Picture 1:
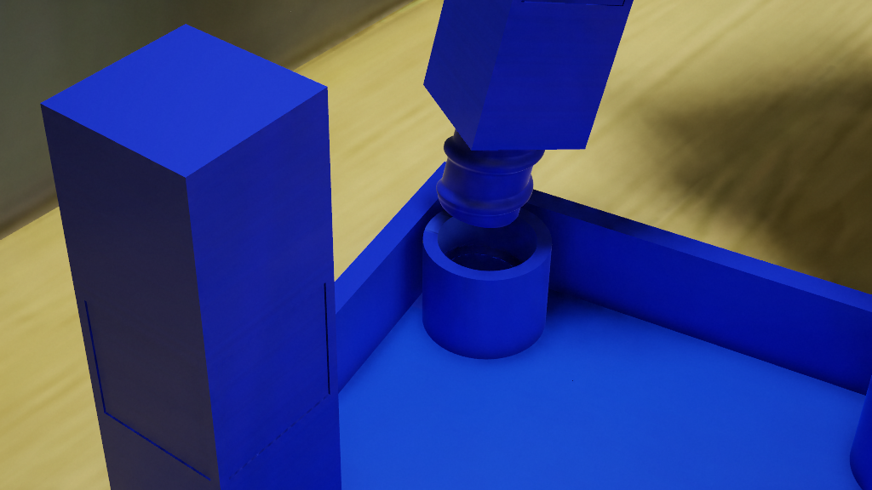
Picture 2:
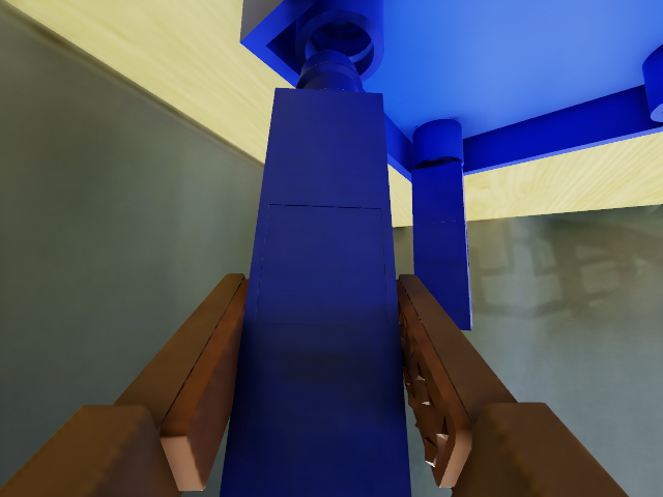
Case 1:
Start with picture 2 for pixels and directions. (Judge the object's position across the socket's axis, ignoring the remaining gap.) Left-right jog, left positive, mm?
-3.6 mm
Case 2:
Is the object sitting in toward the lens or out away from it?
out
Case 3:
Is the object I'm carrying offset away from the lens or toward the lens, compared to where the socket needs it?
It's offset away from the lens.
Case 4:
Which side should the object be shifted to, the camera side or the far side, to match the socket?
The camera side, 1.4 mm.
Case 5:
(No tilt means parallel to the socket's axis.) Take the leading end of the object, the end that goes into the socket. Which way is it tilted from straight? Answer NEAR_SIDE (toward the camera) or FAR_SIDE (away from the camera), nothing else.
FAR_SIDE
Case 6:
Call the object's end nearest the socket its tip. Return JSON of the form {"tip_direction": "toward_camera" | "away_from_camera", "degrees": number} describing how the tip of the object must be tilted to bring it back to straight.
{"tip_direction": "toward_camera", "degrees": 13.0}
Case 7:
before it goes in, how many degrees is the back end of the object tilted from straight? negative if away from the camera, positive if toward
+13.0°
